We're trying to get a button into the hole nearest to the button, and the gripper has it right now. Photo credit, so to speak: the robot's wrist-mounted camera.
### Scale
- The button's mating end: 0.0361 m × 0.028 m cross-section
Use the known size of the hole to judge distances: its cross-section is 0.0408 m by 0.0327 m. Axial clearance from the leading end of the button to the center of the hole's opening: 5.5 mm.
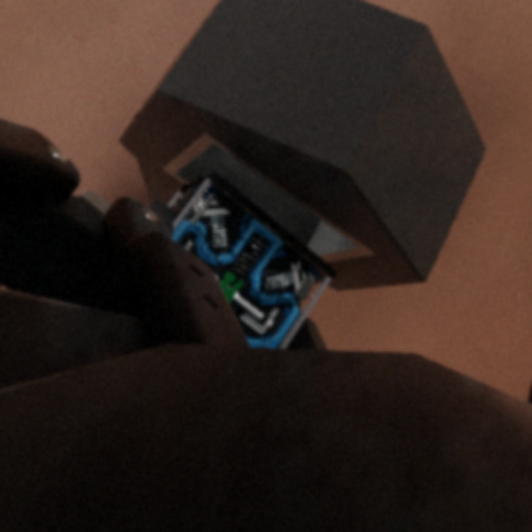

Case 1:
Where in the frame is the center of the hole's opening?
(261, 208)
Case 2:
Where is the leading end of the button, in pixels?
(255, 225)
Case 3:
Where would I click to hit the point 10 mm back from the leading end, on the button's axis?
(231, 259)
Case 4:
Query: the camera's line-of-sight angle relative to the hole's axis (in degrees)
71°
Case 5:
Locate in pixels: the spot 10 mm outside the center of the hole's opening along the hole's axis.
(241, 243)
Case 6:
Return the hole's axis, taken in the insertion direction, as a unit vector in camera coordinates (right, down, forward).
[0.45, -0.83, 0.32]
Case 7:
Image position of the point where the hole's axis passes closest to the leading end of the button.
(250, 227)
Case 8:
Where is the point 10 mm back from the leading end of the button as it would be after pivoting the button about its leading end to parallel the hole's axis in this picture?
(235, 261)
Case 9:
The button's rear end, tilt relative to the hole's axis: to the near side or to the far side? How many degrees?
far side, 3°
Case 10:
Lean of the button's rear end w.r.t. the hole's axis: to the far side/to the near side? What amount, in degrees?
far side, 3°
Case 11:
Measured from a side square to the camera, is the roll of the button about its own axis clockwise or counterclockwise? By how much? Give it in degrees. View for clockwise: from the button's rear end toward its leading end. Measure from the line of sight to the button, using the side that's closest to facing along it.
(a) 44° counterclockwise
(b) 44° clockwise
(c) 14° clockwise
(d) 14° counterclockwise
c
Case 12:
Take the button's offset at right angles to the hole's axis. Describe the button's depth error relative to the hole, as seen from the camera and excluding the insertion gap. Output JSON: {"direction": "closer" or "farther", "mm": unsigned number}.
{"direction": "closer", "mm": 3.0}
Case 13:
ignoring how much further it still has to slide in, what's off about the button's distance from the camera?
it's too close
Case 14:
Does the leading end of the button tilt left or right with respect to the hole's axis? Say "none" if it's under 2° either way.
right
